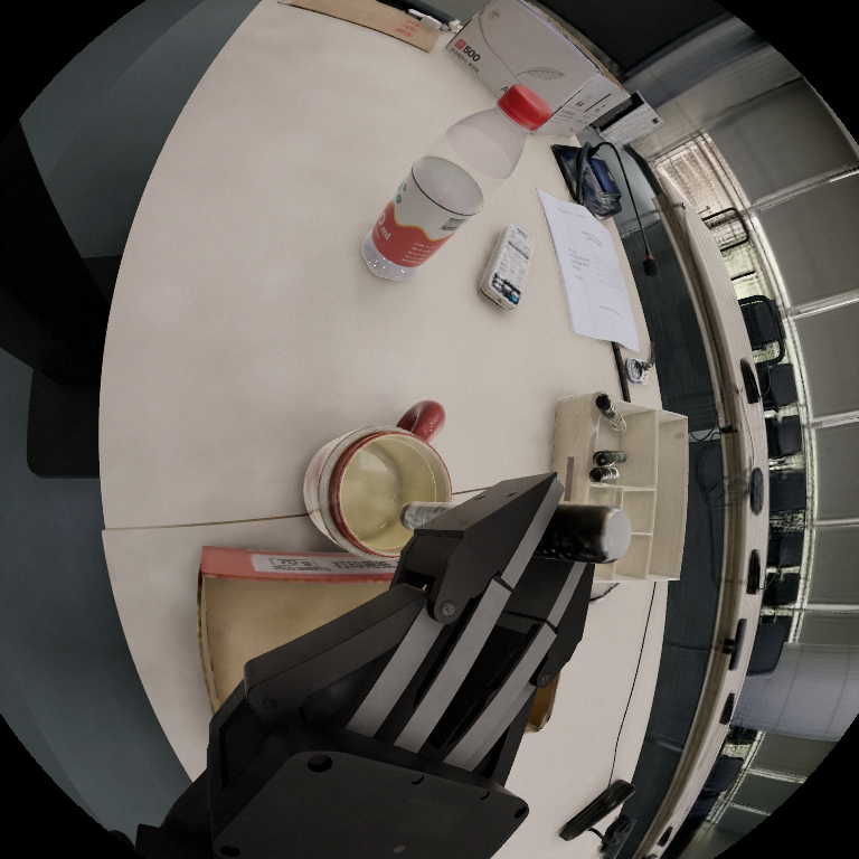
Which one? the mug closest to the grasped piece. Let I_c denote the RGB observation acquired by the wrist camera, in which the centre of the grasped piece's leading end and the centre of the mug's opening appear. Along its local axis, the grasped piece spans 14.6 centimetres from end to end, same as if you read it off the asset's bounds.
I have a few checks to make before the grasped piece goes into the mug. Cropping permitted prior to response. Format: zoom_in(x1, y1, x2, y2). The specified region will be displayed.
zoom_in(250, 380, 500, 630)
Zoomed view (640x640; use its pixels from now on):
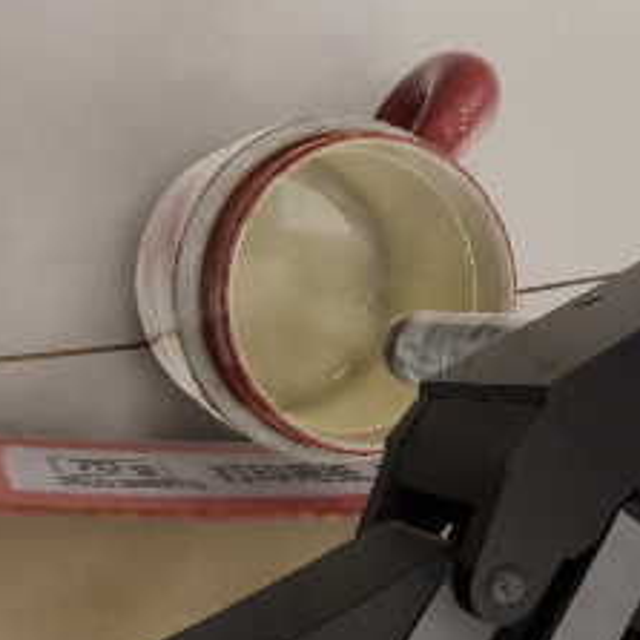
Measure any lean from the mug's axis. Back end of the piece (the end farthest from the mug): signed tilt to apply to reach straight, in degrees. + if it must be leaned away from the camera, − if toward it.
3.1°
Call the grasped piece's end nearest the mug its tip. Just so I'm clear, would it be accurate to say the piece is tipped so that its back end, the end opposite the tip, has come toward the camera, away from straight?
Yes
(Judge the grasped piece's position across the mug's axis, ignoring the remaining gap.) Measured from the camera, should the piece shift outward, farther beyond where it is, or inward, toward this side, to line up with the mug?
Inward
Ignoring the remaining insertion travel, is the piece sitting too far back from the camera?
Yes.
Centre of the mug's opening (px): [380, 295]
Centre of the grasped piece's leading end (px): [404, 347]
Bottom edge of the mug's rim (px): [356, 446]
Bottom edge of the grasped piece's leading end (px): [400, 378]
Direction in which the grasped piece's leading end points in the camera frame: [-0.44, 0.17, 0.88]
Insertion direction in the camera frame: [-0.48, 0.12, 0.87]
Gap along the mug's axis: 2.5 mm
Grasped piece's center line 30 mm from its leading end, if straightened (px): [466, 359]
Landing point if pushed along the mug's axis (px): [400, 346]
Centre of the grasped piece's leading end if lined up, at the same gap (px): [385, 296]
